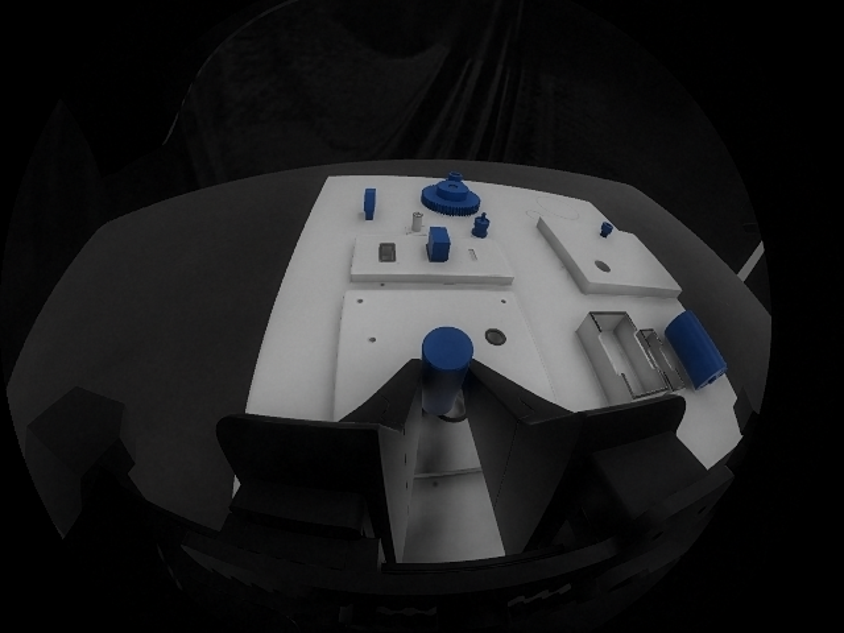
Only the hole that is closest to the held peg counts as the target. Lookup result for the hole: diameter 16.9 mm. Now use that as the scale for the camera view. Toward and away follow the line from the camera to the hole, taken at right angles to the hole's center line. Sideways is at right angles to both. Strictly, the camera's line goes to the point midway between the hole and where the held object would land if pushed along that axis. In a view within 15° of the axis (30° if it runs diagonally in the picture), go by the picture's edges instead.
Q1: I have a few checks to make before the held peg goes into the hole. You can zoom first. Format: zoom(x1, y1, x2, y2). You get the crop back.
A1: zoom(350, 290, 500, 440)
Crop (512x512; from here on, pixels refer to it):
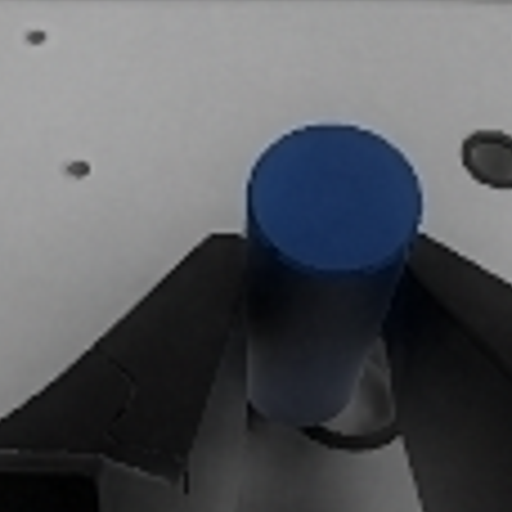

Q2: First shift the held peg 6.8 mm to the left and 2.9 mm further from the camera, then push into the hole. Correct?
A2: No. That move goes the wrong way. Tilt the held peg's upper end 9.0° further from the camera, pivoting on its bottom. Shift the held peg 6.8 mm to the right and 2.9 mm further from the camera. Then guide it straight in.
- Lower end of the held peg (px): (299, 371)
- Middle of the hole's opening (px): (349, 378)
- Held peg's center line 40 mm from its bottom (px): (325, 241)
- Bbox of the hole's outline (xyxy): [288, 325, 410, 434]
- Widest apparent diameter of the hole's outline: 124 px
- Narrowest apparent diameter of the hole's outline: 107 px
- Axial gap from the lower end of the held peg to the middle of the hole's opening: 2.5 mm
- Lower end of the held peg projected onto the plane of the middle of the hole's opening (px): (296, 379)
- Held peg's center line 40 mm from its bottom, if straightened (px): (353, 195)
